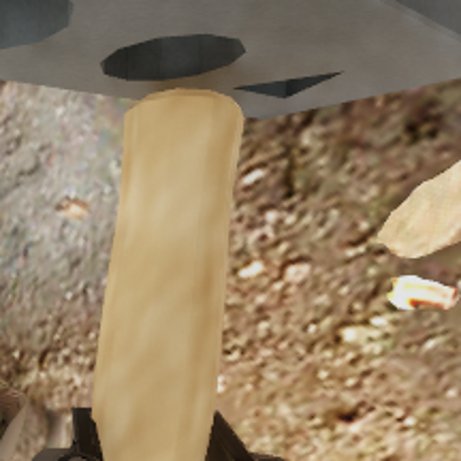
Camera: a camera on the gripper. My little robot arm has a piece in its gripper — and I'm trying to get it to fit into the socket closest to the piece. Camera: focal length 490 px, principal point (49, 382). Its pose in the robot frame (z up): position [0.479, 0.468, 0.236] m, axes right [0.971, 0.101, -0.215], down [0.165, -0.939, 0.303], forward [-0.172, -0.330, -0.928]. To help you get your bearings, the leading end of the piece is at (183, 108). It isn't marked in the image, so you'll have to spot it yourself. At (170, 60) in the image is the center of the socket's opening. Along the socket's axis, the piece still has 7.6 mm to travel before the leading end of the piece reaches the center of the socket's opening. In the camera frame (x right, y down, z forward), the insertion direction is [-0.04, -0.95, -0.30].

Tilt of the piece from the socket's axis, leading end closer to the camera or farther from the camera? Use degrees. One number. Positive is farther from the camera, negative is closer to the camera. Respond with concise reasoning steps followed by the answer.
If it were straight, the piece would be seen about 79° from end-on
It's seen about 71° from end-on
Its rear end leans 79 - 71 = 8° closer to the camera, so its leading end points farther from the camera
So: +8
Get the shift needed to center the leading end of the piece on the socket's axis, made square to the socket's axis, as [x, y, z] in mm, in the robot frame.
[-4.1, -0.6, 16.9]
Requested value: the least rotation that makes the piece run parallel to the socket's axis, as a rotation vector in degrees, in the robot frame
[8, 1, 5]
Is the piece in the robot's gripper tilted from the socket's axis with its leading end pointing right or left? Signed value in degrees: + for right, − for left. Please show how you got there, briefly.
Leading end at (183, 108)
50 mm back along its center line: (164, 289)
If it were straight, that would be at (177, 288)
The difference has a component of 13.4 px left
At about 3.38 px/mm, that's 13.4 / 3.38 = 4.0 mm
Its rear end leans asin(4.0 / 50) = 5° that way, so its leading end points right
So: +5
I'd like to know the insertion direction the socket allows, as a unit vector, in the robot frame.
[-0.15, 0.99, 0.00]
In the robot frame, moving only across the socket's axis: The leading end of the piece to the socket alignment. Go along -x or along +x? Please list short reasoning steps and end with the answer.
Move right ≈ -3.8 mm, along [0.99, 0.15, 0.02]
Move farther from the camera ≈ -16.9 mm, along [0.02, 0.00, -1.00]
x: -3.8 × 0.99 + -16.9 × 0.02 = -4.1 mm
So: -x
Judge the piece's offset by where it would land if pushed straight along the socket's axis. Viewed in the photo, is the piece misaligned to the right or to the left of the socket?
Right
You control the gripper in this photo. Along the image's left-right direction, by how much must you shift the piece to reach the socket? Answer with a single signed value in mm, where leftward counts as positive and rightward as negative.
+3.8 mm
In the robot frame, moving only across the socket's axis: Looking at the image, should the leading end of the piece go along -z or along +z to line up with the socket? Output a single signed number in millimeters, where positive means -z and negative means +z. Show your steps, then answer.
Move right ≈ -3.8 mm, along [0.99, 0.15, 0.02]
Move farther from the camera ≈ -16.9 mm, along [0.02, 0.00, -1.00]
z: -3.8 × 0.02 + -16.9 × -1.0 = 16.8 mm
So: -16.8
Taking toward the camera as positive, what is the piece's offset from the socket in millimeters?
-16.9 mm
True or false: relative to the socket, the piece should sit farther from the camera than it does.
False
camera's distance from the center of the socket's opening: 14.7 cm
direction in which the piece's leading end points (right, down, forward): [0.07, -0.98, -0.18]
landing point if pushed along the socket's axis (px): (184, 77)
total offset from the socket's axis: 17.4 mm
